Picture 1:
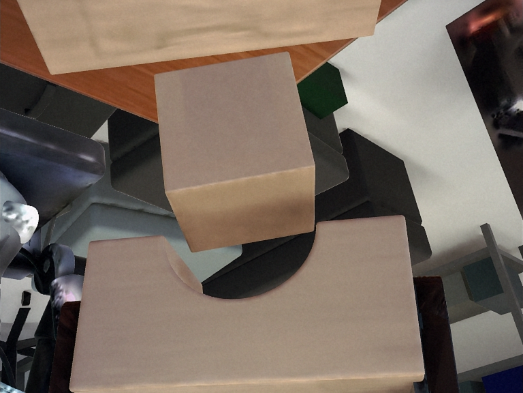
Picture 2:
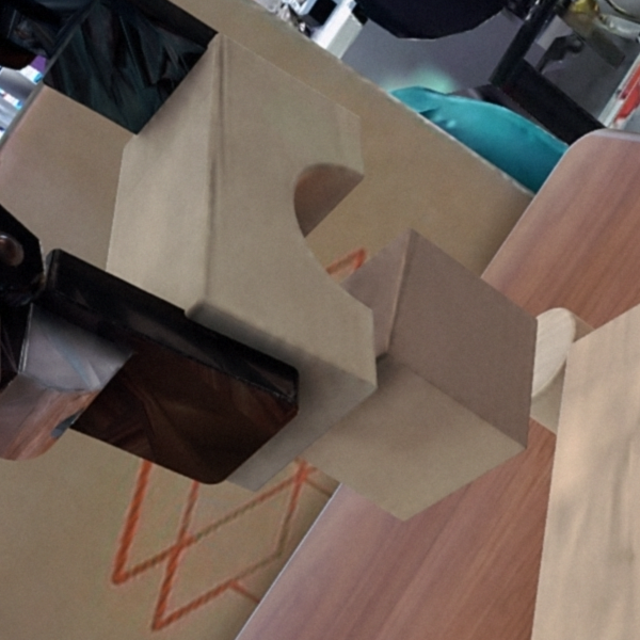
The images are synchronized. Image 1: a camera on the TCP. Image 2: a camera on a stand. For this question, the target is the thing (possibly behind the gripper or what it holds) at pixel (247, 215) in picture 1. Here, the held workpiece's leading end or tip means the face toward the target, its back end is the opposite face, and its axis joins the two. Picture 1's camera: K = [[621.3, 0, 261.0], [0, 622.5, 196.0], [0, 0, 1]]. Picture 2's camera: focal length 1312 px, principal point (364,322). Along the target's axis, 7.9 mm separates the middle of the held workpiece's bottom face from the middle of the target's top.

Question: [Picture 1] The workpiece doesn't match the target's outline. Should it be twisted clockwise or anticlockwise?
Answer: clockwise

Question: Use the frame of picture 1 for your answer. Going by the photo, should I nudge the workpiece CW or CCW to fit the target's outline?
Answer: Nudge it 7° CW.

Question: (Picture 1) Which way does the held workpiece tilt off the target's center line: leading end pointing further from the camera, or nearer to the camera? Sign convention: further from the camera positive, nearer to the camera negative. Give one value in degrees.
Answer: -1

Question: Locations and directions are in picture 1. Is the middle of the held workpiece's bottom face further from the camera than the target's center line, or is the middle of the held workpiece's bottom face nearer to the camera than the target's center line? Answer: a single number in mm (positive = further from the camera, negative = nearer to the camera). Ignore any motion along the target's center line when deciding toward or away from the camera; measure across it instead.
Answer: +3.4

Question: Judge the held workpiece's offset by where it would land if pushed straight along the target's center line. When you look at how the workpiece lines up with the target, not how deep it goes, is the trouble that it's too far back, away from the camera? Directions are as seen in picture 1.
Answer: Yes

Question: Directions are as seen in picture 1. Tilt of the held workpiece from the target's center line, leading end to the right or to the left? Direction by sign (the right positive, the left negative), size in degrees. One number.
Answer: +9

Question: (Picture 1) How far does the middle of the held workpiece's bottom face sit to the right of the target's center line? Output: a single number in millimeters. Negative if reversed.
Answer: +0.1
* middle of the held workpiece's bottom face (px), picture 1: (254,255)
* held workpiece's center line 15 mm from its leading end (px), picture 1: (254,326)
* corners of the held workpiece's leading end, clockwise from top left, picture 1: (87,240), (405,212), (402,270), (139,288)
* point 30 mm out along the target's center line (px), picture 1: (270,357)
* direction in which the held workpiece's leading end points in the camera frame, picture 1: [-0.01, -0.89, 0.46]
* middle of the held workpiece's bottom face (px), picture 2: (312,294)
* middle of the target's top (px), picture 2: (338,330)
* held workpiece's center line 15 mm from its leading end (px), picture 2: (233,252)
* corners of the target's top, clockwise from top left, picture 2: (299,313), (409,221), (384,352), (266,441)
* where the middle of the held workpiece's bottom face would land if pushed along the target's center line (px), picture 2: (351,320)
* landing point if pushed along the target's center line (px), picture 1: (248,222)
